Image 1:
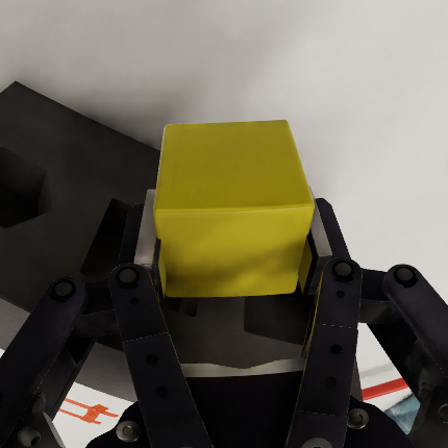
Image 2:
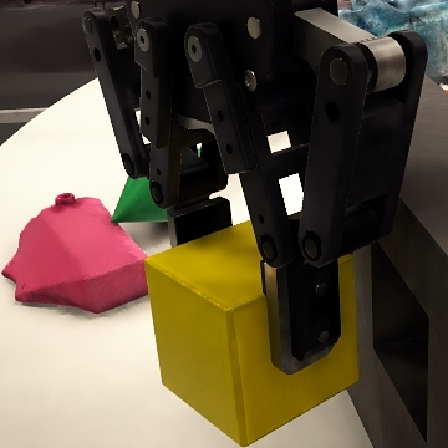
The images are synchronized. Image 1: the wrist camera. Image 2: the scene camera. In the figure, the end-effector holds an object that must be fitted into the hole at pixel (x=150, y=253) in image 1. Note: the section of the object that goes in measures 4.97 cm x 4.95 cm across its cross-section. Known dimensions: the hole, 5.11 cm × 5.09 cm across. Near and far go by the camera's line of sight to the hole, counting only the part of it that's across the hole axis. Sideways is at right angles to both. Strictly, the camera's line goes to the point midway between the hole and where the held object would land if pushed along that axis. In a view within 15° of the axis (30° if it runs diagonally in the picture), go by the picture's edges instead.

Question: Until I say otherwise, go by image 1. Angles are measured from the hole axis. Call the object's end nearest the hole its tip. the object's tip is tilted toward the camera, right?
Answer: no
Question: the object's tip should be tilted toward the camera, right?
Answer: yes
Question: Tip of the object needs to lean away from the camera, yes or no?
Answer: No
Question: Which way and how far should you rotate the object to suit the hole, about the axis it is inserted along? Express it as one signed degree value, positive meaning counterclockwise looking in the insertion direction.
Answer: -6°
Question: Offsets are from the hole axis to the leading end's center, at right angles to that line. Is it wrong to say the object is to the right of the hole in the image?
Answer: No
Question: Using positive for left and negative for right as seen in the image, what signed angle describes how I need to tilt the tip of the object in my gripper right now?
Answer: 22°
